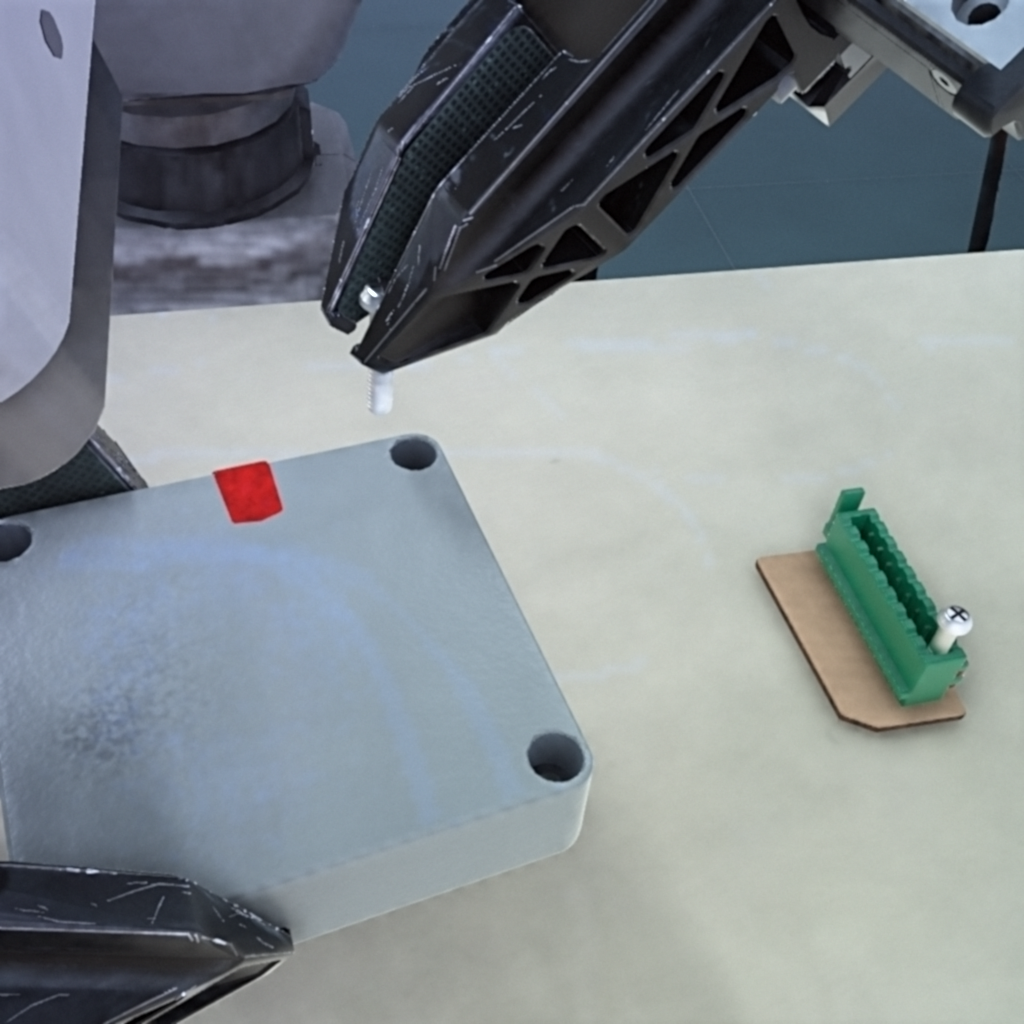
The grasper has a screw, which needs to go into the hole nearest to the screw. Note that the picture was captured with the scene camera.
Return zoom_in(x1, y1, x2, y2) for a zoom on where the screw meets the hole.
zoom_in(180, 220, 530, 570)
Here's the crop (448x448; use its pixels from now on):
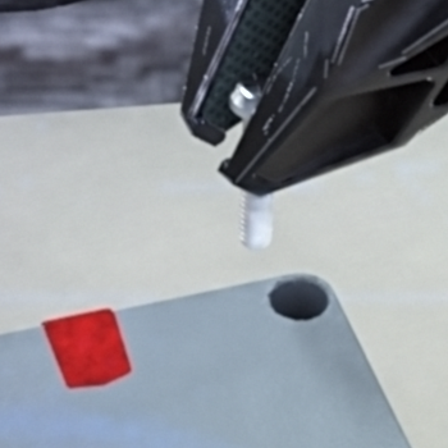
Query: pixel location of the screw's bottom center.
(255, 242)
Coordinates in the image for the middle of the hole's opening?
(299, 298)
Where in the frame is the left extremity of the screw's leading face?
(238, 241)
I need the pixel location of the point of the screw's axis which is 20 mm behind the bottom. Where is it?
(259, 111)
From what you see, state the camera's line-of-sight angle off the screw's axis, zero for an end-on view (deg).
52°
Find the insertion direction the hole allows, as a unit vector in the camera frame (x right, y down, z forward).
[-0.07, 0.67, 0.73]
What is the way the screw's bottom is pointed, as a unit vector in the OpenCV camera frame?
[-0.10, 0.73, 0.68]
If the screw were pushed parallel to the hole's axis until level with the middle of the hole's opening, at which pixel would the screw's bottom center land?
(256, 308)
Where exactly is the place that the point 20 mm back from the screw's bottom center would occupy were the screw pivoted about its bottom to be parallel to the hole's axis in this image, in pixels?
(253, 118)
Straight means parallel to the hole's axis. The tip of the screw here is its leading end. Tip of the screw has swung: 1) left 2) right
1
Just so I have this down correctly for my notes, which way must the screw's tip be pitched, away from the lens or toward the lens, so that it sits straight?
Away
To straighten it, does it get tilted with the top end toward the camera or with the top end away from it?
Top toward
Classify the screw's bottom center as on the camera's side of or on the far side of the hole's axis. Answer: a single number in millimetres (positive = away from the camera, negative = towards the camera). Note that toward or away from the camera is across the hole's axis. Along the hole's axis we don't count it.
-1.9
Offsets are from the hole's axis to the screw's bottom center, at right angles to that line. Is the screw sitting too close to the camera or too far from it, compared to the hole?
Too close
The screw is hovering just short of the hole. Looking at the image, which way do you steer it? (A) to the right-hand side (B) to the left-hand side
A
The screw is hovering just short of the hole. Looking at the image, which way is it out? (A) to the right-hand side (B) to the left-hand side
B
